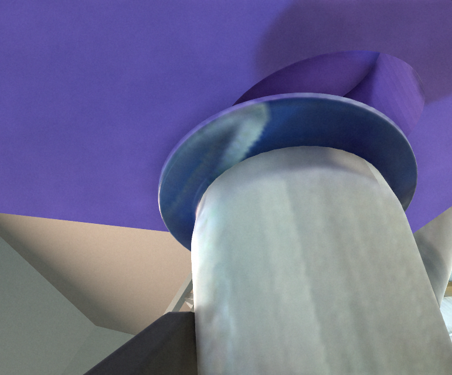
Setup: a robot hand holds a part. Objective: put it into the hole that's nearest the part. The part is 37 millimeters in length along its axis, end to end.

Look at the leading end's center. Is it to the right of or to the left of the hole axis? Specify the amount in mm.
6.8 mm left

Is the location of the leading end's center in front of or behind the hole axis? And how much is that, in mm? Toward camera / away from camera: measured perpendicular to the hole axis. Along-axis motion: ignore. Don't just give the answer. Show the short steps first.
Leading end at [290, 191], hole at [323, 131]
Gap along the axis ≈ 12.6 mm
Pushed straight in, it lands at [262, 112]
Its miss has a component of 39.5 px toward the viewer
Scale that way ≈ 4.3 px/mm
Offset = 39.5 / 4.3 = 9.2 mm
Final answer: 9.2 mm in front

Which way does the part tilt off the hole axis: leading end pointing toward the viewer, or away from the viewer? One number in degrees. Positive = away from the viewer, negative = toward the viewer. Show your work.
If it were straight, the part would be seen about 60° from end-on
It's seen about 51° from end-on
Its rear end leans 60 - 51 = 9° toward the viewer, so its leading end points away from the viewer
Final answer: 9

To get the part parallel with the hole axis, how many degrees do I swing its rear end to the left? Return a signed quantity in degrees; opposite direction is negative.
-5
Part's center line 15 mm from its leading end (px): [314, 300]
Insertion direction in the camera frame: [-0.30, -0.81, 0.50]
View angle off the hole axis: 56°
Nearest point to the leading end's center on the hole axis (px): [353, 203]
